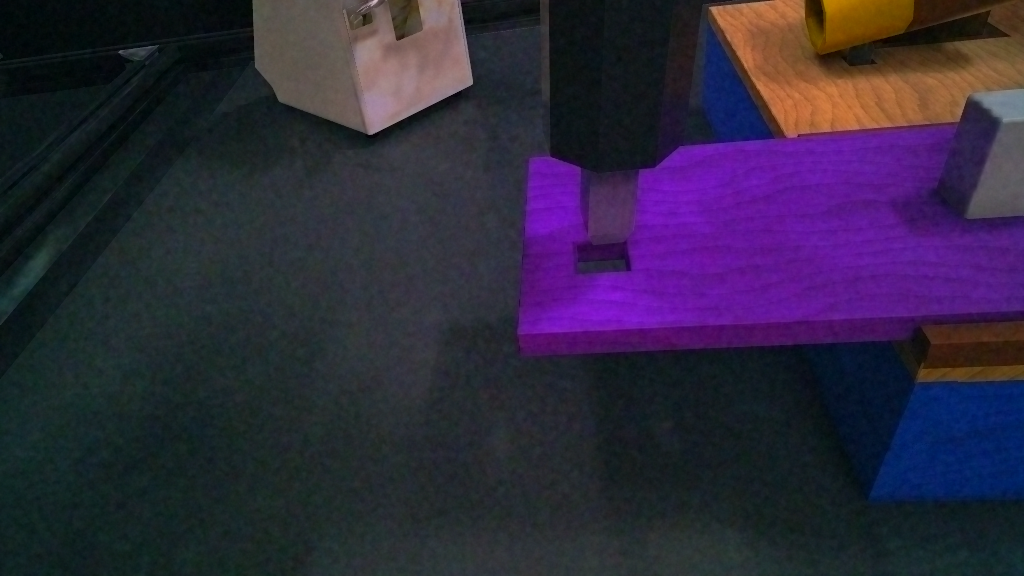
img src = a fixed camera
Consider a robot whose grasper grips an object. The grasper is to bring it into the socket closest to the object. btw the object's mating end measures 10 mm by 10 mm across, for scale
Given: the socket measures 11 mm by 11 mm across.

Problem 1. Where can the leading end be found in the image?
[605, 234]
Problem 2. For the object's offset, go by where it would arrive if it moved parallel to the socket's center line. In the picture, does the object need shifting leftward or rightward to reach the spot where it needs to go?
It needs shifting leftward.
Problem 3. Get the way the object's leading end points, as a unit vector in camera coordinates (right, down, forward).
[0.05, 0.75, 0.66]
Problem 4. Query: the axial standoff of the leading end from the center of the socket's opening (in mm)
3.5 mm
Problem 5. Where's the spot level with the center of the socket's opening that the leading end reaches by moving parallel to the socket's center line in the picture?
[605, 247]
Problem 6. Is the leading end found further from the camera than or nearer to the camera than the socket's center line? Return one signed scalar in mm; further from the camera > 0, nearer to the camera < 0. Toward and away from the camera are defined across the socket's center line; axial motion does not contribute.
2.8
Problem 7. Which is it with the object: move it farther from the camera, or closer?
Move it closer to the camera, 2.8 mm.
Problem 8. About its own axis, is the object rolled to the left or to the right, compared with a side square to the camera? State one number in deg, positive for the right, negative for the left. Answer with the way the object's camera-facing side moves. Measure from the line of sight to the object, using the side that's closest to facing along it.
14
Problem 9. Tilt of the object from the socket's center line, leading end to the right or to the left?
left
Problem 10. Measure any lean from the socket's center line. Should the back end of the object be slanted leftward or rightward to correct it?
It should be slanted leftward.
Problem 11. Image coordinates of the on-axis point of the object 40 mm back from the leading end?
[615, 59]
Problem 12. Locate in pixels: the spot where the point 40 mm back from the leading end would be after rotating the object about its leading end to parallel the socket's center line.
[600, 57]
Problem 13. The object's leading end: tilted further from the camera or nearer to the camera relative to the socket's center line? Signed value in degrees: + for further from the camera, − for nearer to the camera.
2
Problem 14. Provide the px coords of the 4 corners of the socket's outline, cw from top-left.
[575, 241], [626, 238], [630, 269], [576, 272]
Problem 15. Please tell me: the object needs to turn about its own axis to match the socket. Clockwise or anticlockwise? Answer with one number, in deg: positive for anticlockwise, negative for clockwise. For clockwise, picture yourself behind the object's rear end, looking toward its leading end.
-9
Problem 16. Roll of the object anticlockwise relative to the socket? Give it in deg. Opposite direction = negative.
9
